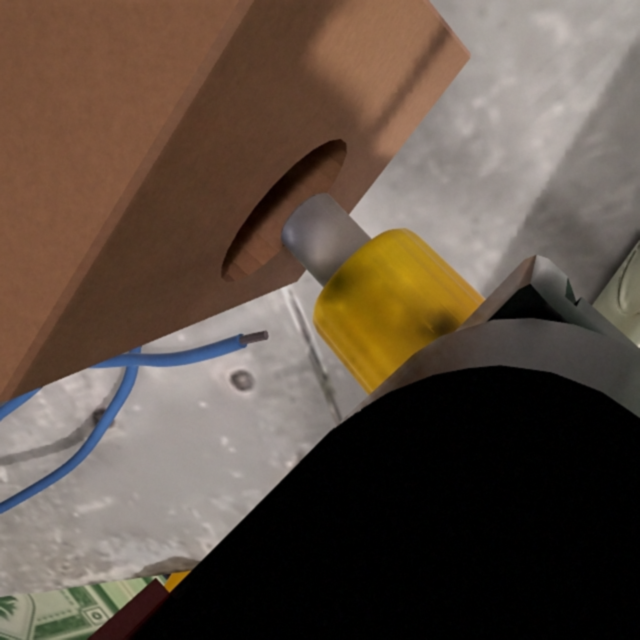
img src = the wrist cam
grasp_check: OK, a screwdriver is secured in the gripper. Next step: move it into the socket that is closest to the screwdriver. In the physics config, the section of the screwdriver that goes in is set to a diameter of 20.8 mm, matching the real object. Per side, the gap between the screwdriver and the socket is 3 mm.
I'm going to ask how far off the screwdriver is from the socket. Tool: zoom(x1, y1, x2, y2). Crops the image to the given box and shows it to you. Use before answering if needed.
zoom(160, 50, 480, 370)
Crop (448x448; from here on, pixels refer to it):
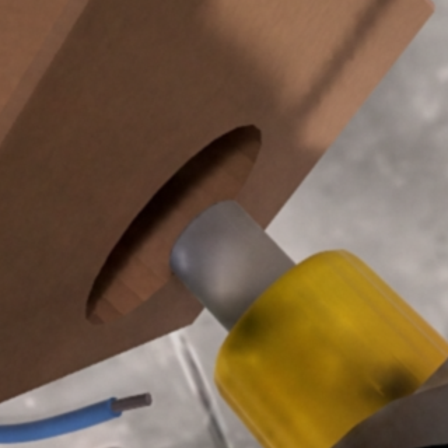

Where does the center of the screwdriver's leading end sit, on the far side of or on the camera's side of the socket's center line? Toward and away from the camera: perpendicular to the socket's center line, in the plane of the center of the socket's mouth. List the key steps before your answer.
Leading end at (200, 232), socket at (175, 229)
Gap along the axis ≈ 1.5 mm
Pushed straight in, it lands at (190, 223)
Its miss has a component of 7.3 px away from the camera
Scale that way ≈ 2.43 px/mm
Offset = 7.3 / 2.43 = 3.0 mm
=> Far side

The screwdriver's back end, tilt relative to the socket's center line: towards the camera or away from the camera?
Towards

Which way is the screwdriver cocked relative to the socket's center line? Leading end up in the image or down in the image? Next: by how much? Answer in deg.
5° up
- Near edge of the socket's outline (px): (145, 204)
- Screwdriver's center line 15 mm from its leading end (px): (293, 330)
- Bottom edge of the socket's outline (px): (92, 326)
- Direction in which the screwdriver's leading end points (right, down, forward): [-0.65, -0.72, 0.25]
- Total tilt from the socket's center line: 10°
